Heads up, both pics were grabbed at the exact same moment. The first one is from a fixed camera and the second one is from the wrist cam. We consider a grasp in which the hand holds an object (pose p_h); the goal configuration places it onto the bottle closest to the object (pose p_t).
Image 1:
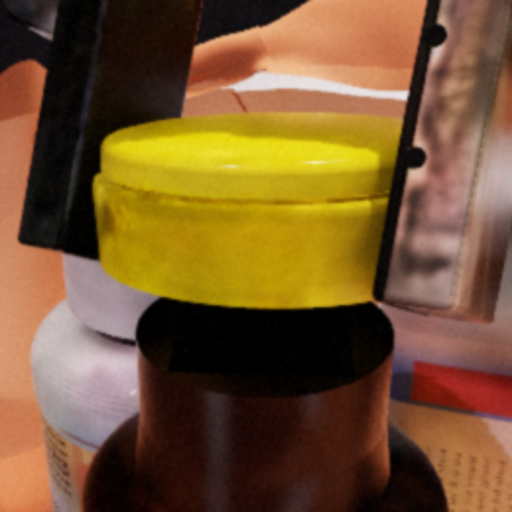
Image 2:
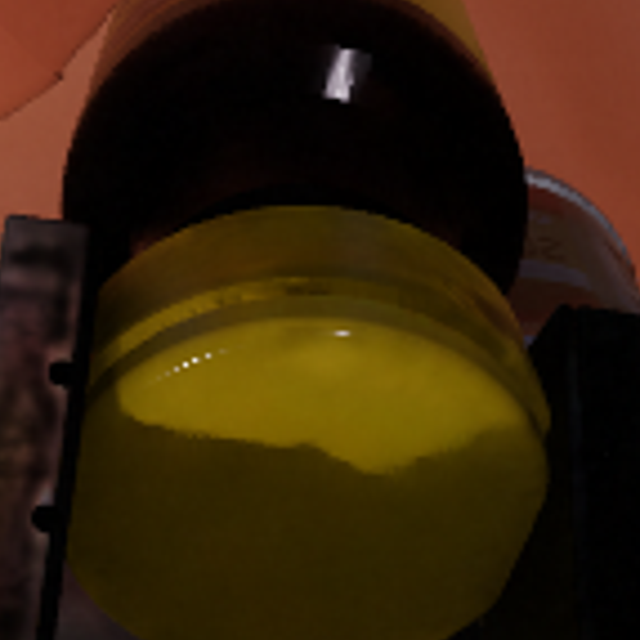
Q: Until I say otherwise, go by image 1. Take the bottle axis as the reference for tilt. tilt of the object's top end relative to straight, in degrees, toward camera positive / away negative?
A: -9°
